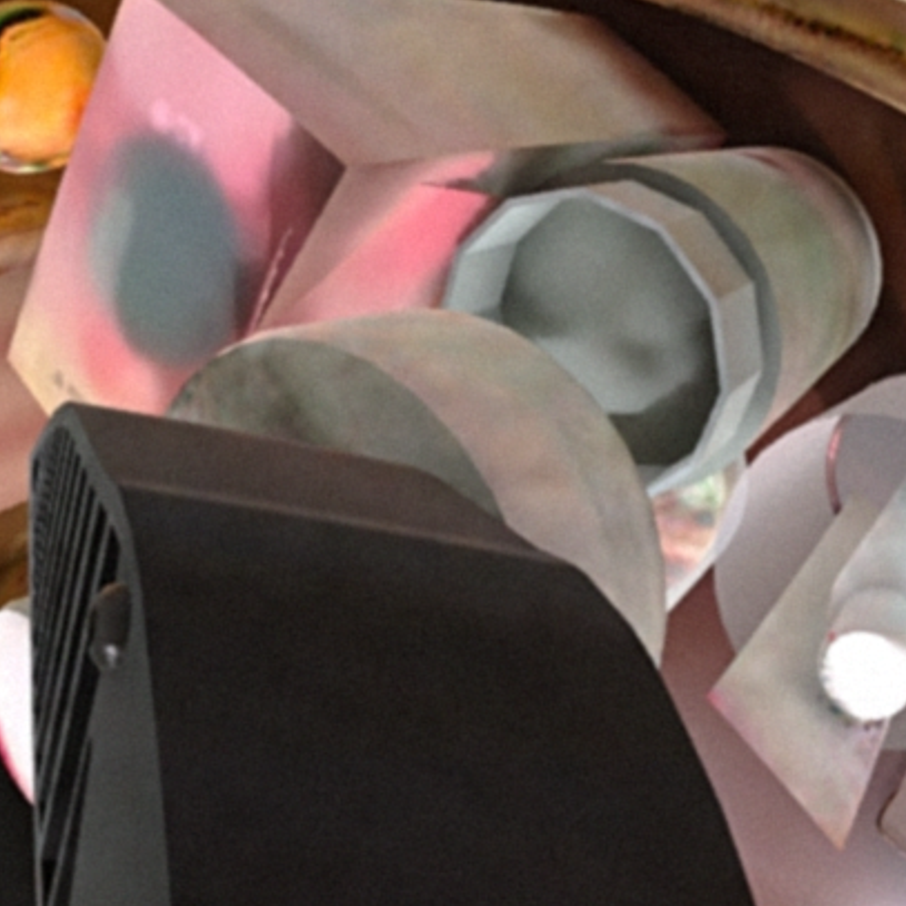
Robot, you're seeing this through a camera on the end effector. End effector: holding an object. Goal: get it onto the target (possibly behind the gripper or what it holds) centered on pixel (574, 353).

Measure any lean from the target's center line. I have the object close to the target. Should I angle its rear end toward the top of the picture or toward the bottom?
Bottom
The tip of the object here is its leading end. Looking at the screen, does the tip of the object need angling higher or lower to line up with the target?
Higher
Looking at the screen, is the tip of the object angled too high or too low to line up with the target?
Too low
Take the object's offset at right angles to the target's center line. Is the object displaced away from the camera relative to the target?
No
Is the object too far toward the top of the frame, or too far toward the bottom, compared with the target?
Too far toward the bottom
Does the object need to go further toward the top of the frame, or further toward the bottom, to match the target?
Further toward the top
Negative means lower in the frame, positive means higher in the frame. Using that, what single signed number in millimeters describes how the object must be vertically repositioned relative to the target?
+16.2 mm
